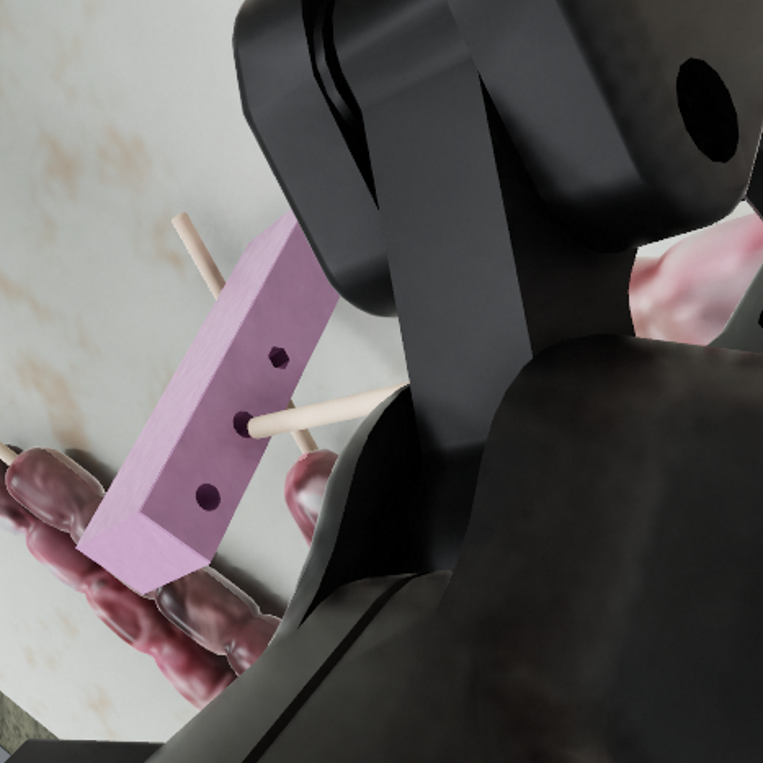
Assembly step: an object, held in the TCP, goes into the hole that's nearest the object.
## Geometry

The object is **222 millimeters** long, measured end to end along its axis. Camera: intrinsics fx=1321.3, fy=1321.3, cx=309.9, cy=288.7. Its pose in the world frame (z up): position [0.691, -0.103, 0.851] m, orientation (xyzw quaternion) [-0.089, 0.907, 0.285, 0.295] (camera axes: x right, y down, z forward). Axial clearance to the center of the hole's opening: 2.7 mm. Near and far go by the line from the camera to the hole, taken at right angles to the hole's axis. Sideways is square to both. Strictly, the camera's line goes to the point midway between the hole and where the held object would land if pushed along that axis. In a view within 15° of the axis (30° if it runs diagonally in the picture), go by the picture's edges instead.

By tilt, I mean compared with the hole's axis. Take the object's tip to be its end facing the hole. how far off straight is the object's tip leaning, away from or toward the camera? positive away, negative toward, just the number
-2°
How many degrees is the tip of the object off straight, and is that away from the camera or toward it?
2°, toward the camera
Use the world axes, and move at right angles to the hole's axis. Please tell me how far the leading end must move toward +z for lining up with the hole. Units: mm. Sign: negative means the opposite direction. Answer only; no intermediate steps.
-0.8
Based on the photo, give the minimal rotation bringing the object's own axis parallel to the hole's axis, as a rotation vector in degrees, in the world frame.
[0, 0, 10]
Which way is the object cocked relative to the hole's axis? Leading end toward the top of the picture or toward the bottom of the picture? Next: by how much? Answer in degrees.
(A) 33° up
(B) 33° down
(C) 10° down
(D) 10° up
D
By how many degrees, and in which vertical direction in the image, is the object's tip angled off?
10° up
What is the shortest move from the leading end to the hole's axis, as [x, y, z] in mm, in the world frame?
[1.1, -1.0, -0.8]
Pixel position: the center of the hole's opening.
(245, 424)
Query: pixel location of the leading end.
(254, 428)
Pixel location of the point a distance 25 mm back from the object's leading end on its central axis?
(339, 407)
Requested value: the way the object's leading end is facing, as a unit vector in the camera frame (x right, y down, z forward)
[-0.65, 0.23, 0.73]
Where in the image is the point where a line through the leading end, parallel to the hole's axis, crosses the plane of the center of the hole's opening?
(247, 432)
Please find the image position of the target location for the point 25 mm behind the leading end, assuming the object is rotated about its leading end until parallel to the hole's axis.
(325, 387)
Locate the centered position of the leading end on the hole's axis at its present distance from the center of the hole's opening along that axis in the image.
(252, 420)
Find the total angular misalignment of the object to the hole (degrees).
10°
